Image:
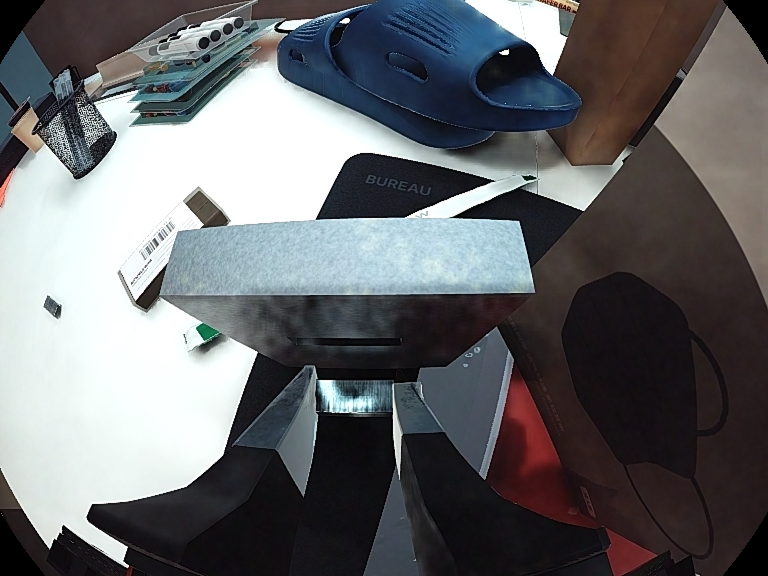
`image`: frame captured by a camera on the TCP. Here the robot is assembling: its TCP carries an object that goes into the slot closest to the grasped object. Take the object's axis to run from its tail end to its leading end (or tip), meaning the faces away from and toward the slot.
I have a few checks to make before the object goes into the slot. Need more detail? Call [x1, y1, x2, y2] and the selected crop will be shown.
[250, 280, 480, 510]
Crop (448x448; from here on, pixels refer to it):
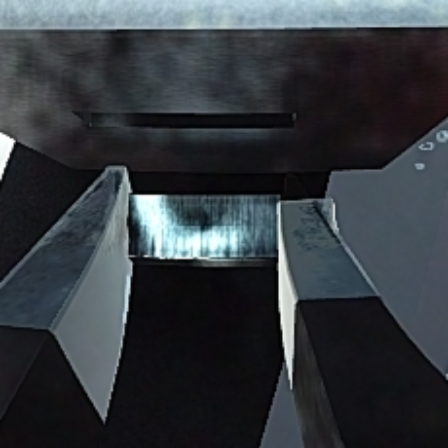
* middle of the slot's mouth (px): (185, 121)
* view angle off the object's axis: 72 deg
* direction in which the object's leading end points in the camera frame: [-0.01, -0.81, 0.58]
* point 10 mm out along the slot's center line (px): (183, 184)
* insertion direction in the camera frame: [0.00, -0.92, 0.38]
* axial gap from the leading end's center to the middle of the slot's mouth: 10.2 mm
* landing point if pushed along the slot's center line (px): (201, 145)

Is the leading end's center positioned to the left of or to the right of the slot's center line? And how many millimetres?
2.9 mm right

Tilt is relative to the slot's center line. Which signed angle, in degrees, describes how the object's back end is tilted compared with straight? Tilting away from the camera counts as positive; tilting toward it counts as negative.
-13°

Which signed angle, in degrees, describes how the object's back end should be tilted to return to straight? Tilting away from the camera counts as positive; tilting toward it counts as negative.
+13°

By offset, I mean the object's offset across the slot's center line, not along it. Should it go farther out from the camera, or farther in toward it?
Farther in toward the camera, 20.9 mm.

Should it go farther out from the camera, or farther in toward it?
Farther in toward the camera, 20.9 mm.
